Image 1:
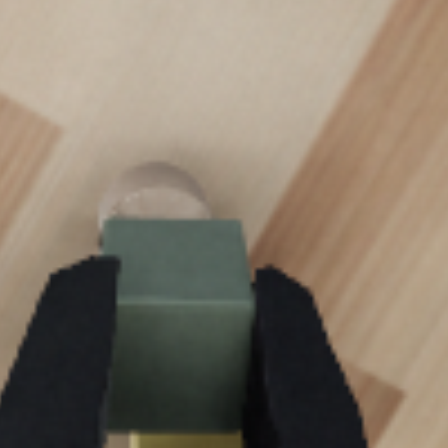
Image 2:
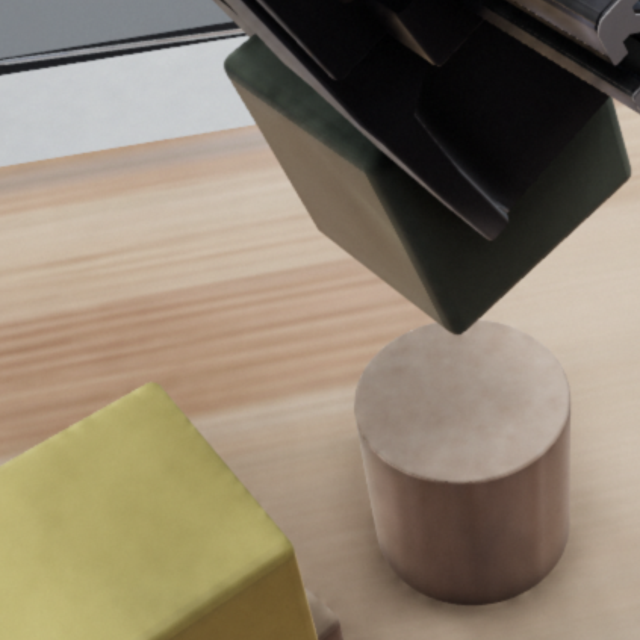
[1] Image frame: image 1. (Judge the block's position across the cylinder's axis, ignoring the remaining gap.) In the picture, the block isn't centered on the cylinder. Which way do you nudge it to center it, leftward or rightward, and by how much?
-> Leftward, 1.0 mm
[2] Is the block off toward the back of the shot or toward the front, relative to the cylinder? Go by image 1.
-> Toward the front
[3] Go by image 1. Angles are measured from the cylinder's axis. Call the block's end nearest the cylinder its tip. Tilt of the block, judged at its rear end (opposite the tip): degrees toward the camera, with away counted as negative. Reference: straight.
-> -15.2°
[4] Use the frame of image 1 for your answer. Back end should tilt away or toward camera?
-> toward
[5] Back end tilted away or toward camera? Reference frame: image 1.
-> away
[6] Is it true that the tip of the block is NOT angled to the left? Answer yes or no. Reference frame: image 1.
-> yes
